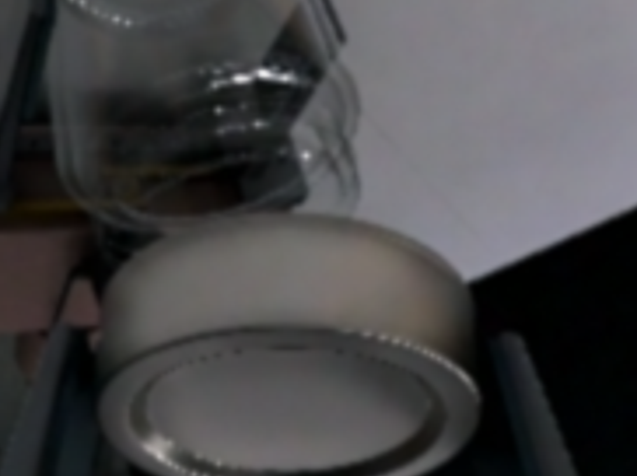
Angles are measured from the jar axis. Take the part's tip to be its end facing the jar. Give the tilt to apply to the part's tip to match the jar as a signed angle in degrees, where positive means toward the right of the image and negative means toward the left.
-13.5°
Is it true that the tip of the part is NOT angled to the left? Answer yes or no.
yes
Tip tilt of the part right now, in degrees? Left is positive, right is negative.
-13.5°
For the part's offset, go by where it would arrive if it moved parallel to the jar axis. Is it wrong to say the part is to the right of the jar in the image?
No
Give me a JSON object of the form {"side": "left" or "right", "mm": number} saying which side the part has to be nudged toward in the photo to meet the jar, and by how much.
{"side": "left", "mm": 5}
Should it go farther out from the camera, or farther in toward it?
Farther out from the camera, 11 mm.
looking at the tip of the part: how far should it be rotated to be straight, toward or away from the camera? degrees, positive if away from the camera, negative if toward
-17.6°
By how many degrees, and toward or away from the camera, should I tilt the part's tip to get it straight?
17.6 degrees, toward the camera.
